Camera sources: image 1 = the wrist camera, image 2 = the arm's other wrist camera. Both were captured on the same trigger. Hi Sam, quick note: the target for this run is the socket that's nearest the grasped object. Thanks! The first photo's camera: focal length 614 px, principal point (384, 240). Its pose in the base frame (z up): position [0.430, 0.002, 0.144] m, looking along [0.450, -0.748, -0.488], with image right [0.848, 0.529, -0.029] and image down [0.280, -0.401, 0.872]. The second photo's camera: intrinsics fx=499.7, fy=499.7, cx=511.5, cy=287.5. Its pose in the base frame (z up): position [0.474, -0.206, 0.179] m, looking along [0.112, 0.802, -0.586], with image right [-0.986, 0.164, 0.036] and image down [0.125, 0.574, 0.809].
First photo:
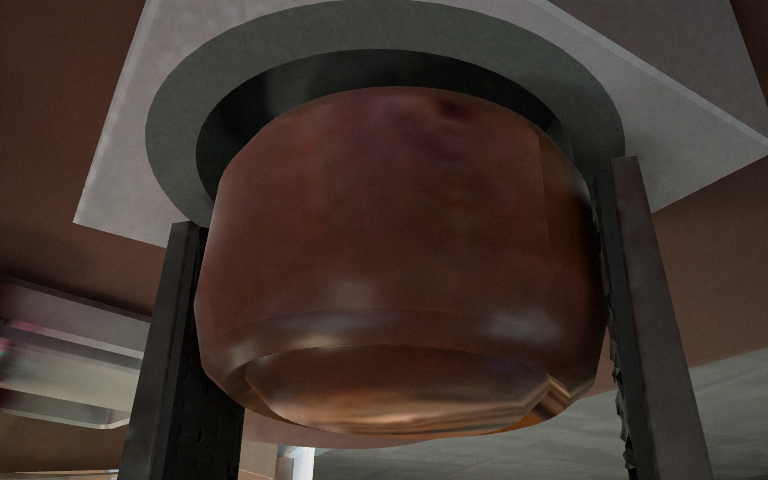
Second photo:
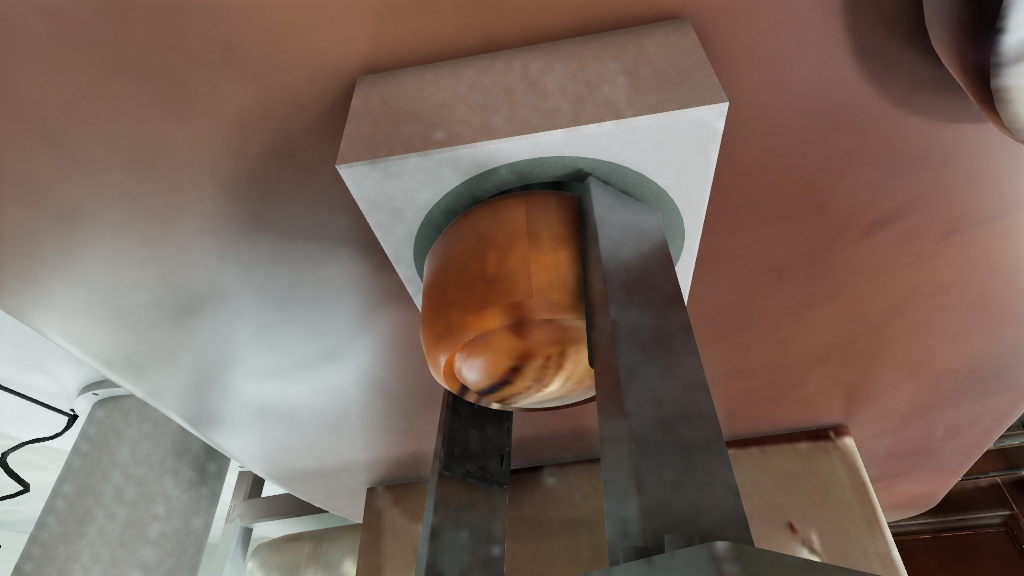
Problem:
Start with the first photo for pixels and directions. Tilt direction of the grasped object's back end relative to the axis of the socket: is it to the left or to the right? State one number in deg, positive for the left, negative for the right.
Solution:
1

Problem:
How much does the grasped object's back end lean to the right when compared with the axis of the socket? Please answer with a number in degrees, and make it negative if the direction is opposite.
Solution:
-1

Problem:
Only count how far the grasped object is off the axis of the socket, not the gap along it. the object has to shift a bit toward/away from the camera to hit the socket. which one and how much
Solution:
toward, 3.7 mm

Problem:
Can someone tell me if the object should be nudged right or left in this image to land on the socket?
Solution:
It should be nudged left.

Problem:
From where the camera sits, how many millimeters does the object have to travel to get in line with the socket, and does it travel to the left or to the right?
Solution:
3.6 mm, to the left
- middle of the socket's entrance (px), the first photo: (383, 187)
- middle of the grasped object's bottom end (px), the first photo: (402, 201)
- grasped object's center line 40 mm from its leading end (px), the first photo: (395, 410)
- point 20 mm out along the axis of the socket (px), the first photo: (380, 284)
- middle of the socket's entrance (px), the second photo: (548, 262)
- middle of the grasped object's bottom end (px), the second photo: (532, 263)
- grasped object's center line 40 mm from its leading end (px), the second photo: (543, 376)
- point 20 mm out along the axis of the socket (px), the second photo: (553, 314)
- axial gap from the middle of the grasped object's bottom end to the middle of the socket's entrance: 0.5 mm
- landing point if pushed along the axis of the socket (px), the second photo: (532, 261)
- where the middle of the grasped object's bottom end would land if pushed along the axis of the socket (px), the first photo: (402, 199)

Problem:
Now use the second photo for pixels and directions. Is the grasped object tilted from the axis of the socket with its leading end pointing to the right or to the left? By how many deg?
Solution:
left, 1°
